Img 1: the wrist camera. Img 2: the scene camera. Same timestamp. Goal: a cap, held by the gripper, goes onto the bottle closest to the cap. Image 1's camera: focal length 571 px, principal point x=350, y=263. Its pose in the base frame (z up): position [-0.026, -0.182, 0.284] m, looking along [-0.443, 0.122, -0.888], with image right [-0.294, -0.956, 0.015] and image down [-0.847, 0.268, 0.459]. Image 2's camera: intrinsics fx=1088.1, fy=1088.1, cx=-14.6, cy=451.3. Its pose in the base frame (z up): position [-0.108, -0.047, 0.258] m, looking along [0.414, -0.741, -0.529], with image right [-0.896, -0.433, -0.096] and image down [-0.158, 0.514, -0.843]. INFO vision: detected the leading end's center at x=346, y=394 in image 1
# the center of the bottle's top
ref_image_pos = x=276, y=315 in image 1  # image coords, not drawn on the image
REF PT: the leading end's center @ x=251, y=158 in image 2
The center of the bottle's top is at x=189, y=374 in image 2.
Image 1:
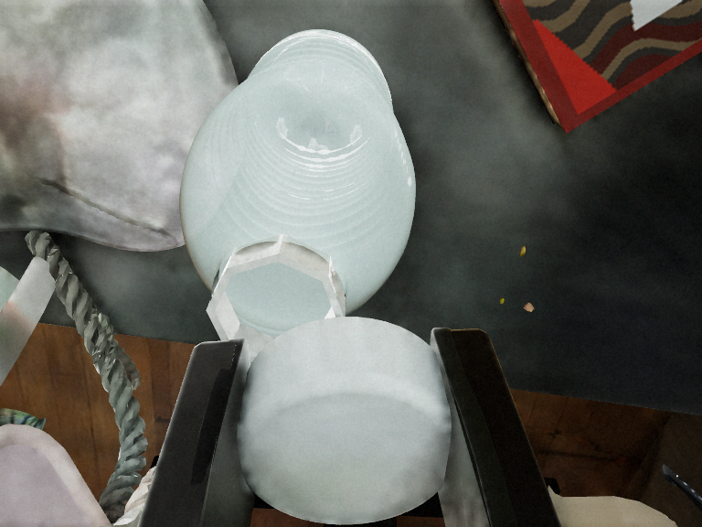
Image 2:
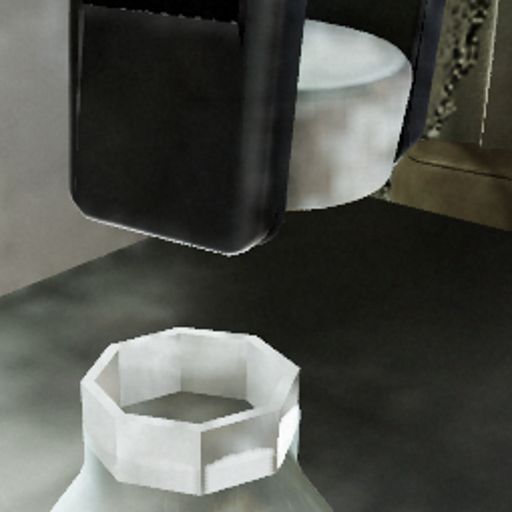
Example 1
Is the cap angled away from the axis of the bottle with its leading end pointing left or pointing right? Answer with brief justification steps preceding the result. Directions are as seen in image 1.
Leading end at x=346, y=394
10 mm back along its center line: x=348, y=451
If it were straight, that would be at x=347, y=445
The difference has a component of 2.2 px right
At about 7.64 px/mm, that's 2.2 / 7.64 = 0.3 mm
Its tail end leans asin(0.3 / 10) = 2° that way, so its leading end points left
Answer: left
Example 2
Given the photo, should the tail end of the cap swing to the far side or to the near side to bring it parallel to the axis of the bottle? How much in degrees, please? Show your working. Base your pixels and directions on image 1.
If it were straight, the cap would be seen about 40° from end-on
It's seen about 47° from end-on
Its tail end leans 47 - 40 = 7° to the far side, so its leading end points to the near side
Answer: near side, 7°
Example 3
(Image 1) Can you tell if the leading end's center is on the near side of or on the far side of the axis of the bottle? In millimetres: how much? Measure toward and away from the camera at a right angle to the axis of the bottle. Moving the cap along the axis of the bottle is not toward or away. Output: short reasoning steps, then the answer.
Image 1: leading end at x=346, y=394, bottle at x=276, y=315
Image 2: leading end at x=251, y=158, bottle at x=189, y=374
Let g be the gap along the axis, d the offset away from image 1's camera, and s the offset to the right in image 1
s ≈ 12.3 mm
In image 1 it looks 9.4 mm out along the axis: 0.55 g + 0.83 d - 0.09 s = 9.4
In image 2 it looks 23.9 mm out along the axis: 0.88 g - 0.31 d + 0.37 s = 23.9
Solving: g = 21.4 mm, d = -1.5 mm
Answer: near side, 1.5 mm
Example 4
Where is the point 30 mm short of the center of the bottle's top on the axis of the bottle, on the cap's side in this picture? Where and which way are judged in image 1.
x=253, y=438
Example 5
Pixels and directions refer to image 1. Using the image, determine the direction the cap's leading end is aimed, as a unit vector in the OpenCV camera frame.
[-0.03, -0.56, 0.83]
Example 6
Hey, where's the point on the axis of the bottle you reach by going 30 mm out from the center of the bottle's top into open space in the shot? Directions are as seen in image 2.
x=190, y=110
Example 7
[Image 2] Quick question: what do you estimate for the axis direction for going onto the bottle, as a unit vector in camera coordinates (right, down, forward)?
[0.10, 0.84, 0.53]
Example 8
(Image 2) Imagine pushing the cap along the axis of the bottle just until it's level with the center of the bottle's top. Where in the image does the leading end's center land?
x=245, y=332
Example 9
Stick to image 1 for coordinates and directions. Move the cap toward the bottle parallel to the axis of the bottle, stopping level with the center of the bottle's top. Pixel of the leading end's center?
x=345, y=314
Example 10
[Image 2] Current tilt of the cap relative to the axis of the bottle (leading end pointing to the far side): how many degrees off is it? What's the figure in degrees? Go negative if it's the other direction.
3
